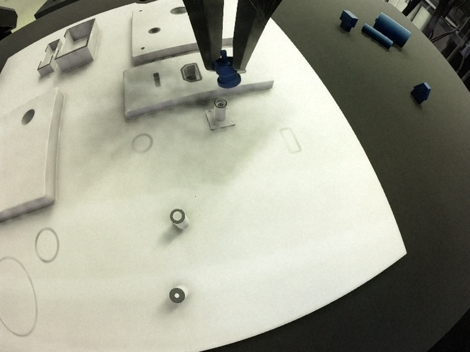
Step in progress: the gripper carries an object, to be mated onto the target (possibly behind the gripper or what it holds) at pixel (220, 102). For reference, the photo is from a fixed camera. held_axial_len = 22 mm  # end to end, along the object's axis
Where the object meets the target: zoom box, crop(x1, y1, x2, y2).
crop(180, 40, 280, 140)
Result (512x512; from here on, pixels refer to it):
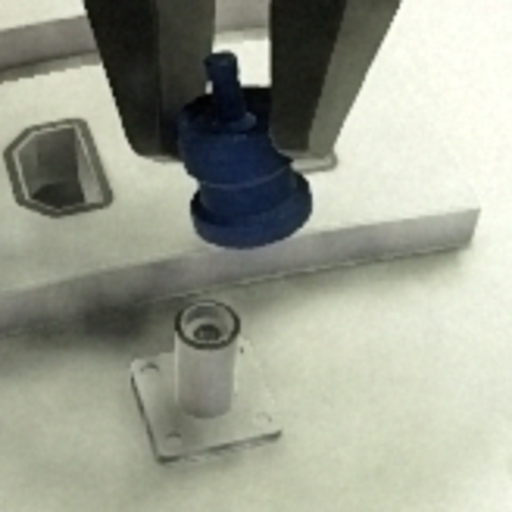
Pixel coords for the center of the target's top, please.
(207, 322)
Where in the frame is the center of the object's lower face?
(253, 216)
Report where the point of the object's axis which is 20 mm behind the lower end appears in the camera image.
(222, 70)
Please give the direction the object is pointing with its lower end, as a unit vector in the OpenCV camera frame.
[0.15, 0.53, 0.83]
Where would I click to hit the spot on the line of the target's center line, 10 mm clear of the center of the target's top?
(209, 269)
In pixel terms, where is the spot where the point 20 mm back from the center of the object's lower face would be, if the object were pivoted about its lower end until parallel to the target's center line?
(264, 86)
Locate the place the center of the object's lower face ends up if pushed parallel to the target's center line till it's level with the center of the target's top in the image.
(247, 299)
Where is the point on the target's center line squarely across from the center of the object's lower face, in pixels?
(210, 240)
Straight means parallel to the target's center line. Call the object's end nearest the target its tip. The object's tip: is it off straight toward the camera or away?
Toward, by 10.2°.
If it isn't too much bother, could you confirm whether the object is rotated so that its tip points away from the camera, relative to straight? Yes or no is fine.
No
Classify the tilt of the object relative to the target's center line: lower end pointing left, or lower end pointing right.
Right
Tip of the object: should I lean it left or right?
Left.
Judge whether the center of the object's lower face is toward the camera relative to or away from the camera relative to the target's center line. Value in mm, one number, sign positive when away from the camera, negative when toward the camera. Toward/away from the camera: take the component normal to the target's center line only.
4
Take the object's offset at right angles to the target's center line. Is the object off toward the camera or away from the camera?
away from the camera
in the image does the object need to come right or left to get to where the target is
left
